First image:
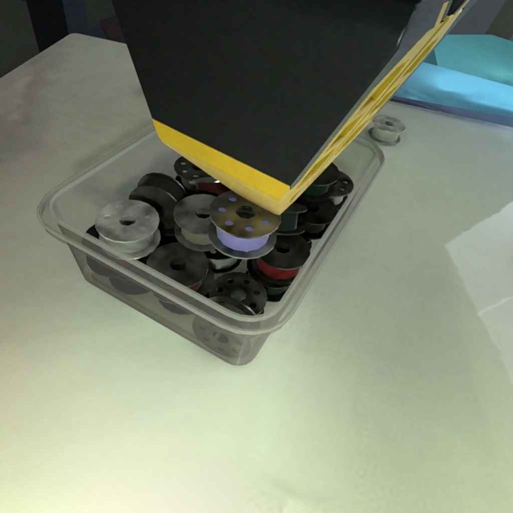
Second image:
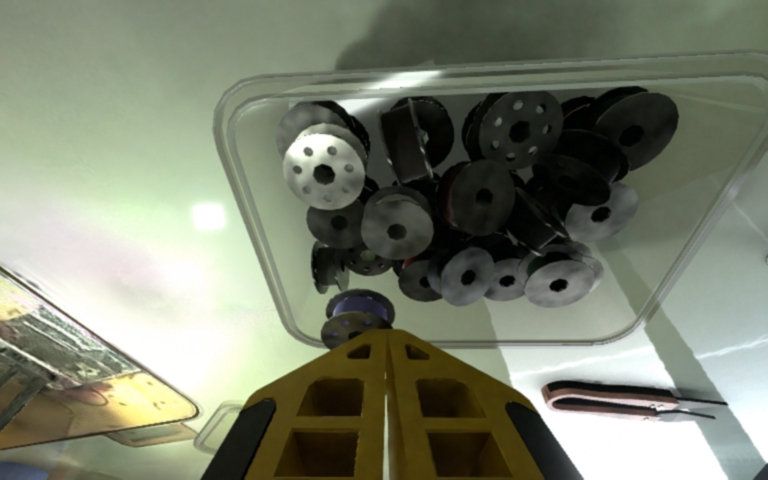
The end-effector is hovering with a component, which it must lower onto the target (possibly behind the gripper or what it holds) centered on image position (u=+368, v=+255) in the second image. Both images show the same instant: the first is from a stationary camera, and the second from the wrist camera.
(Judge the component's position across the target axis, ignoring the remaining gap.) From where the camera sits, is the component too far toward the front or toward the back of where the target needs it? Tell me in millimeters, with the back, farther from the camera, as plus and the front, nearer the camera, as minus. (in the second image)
-1.6 mm
